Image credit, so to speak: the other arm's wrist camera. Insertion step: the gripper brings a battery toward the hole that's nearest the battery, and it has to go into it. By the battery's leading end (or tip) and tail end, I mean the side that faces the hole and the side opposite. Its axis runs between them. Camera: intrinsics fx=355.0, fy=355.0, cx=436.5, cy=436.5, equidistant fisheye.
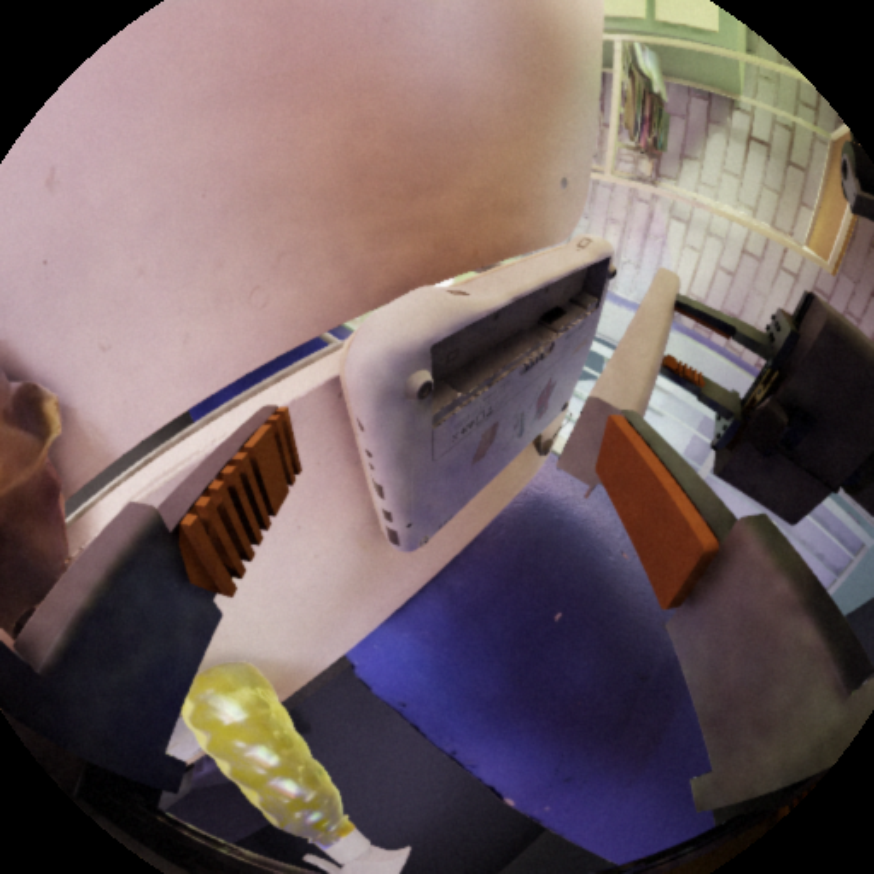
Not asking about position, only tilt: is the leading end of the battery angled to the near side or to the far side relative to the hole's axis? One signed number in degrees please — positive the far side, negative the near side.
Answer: -8
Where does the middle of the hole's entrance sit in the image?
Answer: (546, 317)
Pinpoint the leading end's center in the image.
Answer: (629, 331)
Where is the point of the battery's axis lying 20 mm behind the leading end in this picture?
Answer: (659, 347)
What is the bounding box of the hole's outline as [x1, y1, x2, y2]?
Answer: [429, 255, 610, 430]
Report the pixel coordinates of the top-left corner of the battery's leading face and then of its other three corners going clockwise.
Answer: (659, 266), (643, 308), (554, 465), (588, 393)
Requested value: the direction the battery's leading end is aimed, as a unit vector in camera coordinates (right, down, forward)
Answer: [-0.79, -0.49, 0.37]
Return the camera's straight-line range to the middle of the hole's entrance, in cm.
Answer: 23.0 cm
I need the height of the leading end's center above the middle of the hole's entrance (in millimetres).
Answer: 51 mm
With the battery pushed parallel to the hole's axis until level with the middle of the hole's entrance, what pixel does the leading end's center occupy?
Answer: (555, 297)
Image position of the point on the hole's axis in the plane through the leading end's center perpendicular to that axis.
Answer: (619, 353)
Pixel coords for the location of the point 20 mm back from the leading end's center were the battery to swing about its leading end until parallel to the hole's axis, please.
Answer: (659, 347)
